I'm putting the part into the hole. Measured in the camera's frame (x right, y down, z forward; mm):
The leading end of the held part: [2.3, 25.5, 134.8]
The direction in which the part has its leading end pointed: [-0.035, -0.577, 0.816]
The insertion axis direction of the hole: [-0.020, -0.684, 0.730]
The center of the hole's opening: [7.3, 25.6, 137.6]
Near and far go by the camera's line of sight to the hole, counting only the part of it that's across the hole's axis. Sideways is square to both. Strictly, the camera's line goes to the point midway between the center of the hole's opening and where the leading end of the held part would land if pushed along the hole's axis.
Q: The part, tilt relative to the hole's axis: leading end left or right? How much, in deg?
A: 1° left
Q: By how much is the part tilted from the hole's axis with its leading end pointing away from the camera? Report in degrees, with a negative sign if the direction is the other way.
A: 8
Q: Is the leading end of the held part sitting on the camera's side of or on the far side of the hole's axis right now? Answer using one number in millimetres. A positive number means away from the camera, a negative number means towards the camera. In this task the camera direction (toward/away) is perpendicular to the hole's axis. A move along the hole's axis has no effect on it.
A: -2.3
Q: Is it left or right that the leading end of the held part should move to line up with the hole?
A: right
